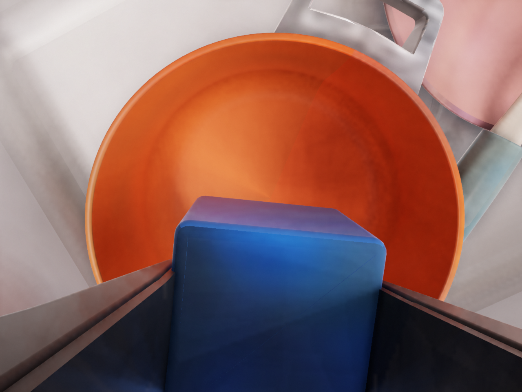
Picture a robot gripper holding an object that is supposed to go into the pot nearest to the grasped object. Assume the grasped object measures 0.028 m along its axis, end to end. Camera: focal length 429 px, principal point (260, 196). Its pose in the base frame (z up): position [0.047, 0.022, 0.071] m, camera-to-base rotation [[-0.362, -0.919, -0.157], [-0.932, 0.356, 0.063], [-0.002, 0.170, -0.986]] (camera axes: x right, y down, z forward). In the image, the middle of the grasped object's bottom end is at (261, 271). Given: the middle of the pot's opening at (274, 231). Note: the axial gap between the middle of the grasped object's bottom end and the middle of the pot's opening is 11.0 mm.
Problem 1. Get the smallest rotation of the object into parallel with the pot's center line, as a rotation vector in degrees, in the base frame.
[-4, -1, 0]

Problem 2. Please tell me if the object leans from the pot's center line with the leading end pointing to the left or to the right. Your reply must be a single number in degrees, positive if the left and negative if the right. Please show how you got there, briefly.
Leading end at (261, 271)
20 mm back along its center line: (268, 311)
If it were straight, that would be at (261, 316)
The difference has a component of 7.2 px to the right
At about 6.56 px/mm, that's 7.2 / 6.56 = 1.1 mm
Its tail end leans asin(1.1 / 20) = 3° that way, so its leading end points to the left
Answer: +3

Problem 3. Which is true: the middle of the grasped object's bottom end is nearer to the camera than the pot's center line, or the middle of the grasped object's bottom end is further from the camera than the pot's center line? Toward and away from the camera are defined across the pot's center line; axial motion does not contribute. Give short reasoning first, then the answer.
Leading end at (261, 271), pot at (274, 231)
Gap along the axis ≈ 11.0 mm
Pushed straight in, it lands at (261, 254)
Its miss has a component of 22.0 px further from the camera
Scale that way ≈ 4.35 px/mm
Offset = 22.0 / 4.35 = 5.1 mm
Answer: further

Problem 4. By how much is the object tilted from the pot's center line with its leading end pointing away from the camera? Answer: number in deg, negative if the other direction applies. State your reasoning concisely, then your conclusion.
If it were straight, the object would be seen about 20° from end-on
It's seen about 18° from end-on
Its tail end leans 20 - 18 = 2° nearer to the camera, so its leading end points further from the camera
Answer: +2

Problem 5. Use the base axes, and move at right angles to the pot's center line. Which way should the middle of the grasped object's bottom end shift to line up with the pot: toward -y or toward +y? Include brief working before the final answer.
Move to the right ≈ 3.1 mm, along [-0.31, -0.95, 0.00]
Move further from the camera ≈ -5.1 mm, along [-0.95, 0.31, 0.00]
y: 3.1 × -0.95 + -5.1 × 0.31 = -4.5 mm
Answer: -y

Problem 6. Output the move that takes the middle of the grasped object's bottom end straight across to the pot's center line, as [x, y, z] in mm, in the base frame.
[3.8, -4.6, 0.0]
